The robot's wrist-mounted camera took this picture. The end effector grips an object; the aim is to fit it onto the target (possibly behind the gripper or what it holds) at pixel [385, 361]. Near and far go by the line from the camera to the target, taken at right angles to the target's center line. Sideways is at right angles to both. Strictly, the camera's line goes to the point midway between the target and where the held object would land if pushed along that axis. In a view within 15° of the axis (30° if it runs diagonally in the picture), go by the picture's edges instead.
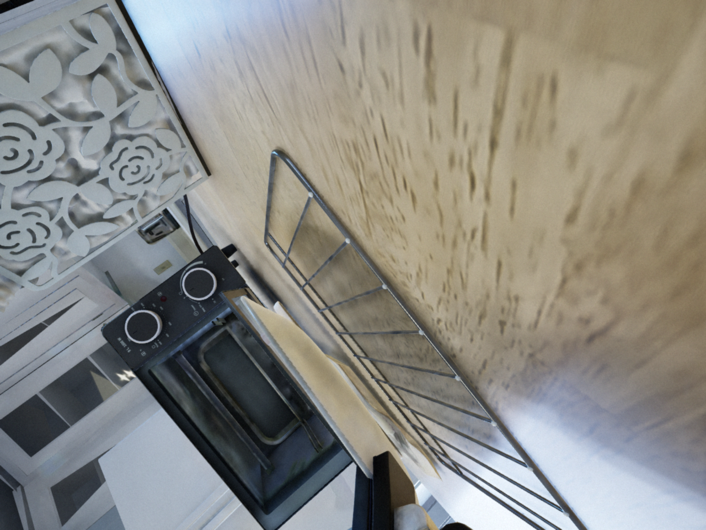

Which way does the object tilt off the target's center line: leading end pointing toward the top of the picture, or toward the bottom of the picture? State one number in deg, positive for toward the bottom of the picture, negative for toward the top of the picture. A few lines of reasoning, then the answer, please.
Leading end at (351, 397)
10 mm back along its center line: (337, 408)
If it were straight, that would be at (338, 409)
The difference has a component of 1.0 px toward the top of the picture
At about 1.77 px/mm, that's 1.0 / 1.77 = 0.6 mm
Its tail end leans asin(0.6 / 10) = 3° that way, so its leading end points toward the bottom of the picture
Answer: +3

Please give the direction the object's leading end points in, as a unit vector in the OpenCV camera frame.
[0.78, -0.57, 0.26]

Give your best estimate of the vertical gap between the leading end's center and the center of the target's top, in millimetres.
31.5 mm

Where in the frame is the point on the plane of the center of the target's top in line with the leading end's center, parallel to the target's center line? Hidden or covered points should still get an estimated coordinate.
(389, 361)
